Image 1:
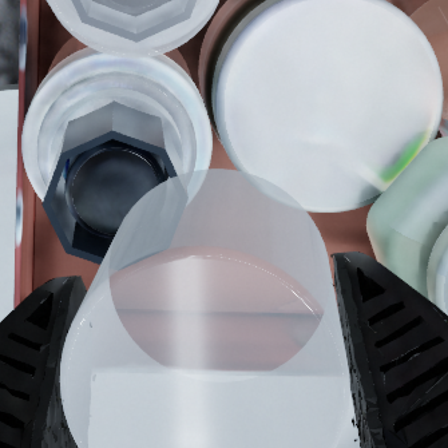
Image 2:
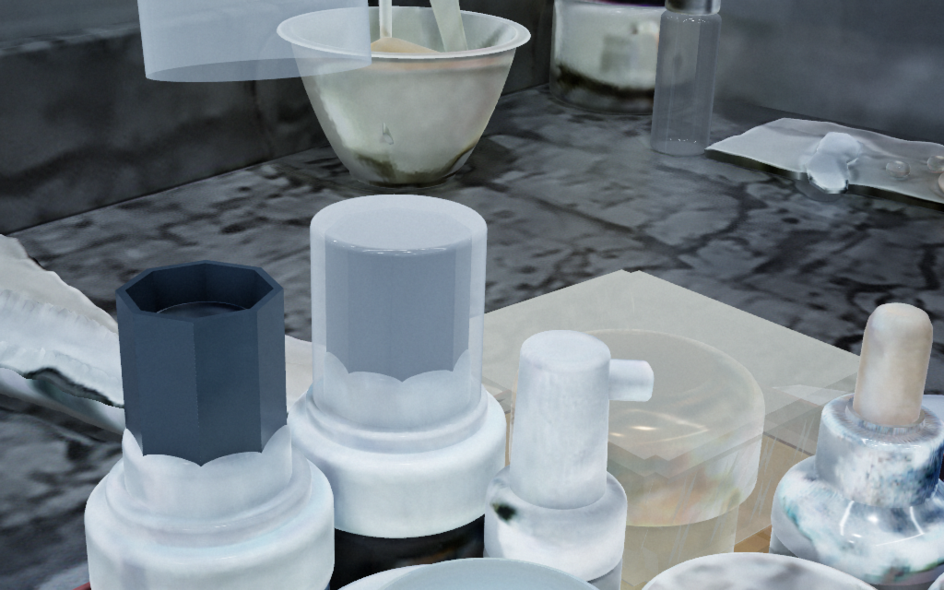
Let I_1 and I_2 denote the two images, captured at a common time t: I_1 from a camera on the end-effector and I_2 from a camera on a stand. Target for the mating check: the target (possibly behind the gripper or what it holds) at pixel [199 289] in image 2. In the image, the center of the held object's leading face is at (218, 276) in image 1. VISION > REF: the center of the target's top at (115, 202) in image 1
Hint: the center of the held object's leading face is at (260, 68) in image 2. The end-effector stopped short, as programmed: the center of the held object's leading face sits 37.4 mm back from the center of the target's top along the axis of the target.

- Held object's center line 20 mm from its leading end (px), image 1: (210, 333)
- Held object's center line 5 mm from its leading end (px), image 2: (256, 32)
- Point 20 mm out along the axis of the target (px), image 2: (193, 167)
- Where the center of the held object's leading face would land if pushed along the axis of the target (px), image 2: (267, 314)
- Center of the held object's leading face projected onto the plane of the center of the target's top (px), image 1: (199, 195)
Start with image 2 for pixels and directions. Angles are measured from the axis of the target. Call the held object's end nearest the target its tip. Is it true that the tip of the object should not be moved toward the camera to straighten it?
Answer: Yes
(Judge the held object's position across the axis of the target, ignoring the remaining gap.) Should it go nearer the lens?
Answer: No
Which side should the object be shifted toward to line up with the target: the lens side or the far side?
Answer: the far side
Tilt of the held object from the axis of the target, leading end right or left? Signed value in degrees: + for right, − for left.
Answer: +3.1
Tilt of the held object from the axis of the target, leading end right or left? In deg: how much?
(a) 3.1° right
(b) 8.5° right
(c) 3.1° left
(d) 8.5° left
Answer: a
